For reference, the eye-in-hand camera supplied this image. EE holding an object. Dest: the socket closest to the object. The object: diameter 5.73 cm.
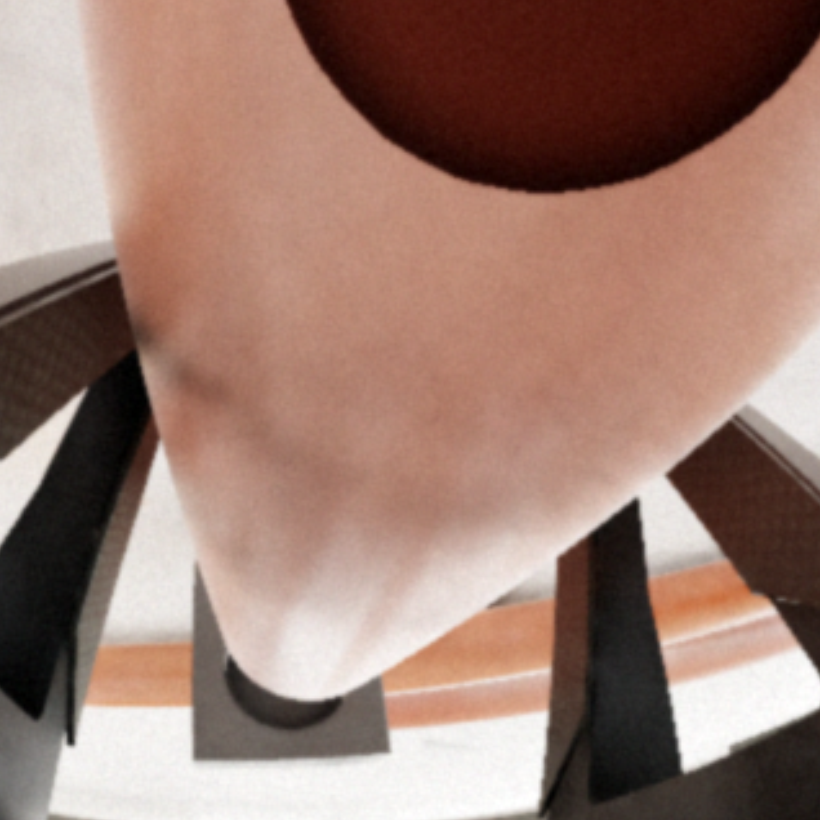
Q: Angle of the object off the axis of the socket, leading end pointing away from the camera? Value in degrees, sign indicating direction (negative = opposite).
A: 11
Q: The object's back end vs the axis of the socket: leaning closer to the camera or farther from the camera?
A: closer
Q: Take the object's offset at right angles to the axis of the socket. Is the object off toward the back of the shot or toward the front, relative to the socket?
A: Toward the front
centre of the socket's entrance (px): [288, 668]
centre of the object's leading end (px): [309, 612]
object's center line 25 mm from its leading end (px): [316, 593]
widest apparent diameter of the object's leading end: 178 px
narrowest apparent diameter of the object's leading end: 169 px
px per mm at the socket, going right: 2.1
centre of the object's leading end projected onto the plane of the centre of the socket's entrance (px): [282, 690]
